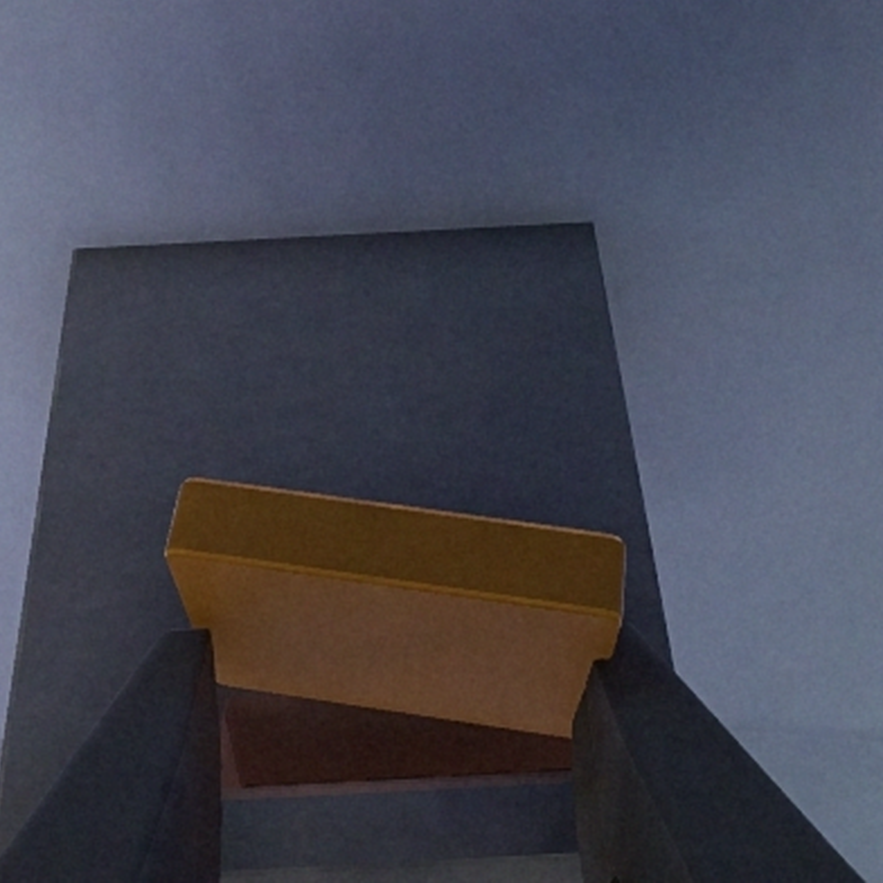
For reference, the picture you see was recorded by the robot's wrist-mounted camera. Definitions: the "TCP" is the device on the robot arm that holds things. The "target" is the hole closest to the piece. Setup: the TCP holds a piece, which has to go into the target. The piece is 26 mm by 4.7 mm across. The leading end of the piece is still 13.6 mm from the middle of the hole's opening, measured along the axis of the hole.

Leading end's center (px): (402, 677)
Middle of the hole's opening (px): (406, 732)
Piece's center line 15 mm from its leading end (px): (398, 606)
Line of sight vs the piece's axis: 16 degrees
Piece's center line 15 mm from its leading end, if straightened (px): (395, 564)
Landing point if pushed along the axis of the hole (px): (407, 764)

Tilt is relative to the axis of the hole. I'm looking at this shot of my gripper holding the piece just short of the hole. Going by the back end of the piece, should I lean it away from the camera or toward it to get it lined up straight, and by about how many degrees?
Away from the camera, 11°

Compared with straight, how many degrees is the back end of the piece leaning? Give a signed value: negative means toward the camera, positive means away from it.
-11°

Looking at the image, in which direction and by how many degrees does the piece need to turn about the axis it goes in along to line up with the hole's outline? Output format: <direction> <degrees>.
counterclockwise 11

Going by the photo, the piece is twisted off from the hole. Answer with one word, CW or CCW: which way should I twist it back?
CCW

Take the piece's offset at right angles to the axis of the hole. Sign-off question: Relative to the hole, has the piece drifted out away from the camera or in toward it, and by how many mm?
In toward the camera, 2.4 mm

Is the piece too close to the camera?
Yes.

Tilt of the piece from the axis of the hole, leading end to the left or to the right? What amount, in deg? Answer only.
0 degrees

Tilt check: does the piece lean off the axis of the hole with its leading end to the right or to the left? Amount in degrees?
0 degrees

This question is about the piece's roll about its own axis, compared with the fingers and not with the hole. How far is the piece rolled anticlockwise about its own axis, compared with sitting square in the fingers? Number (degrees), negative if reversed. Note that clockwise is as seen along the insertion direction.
-10
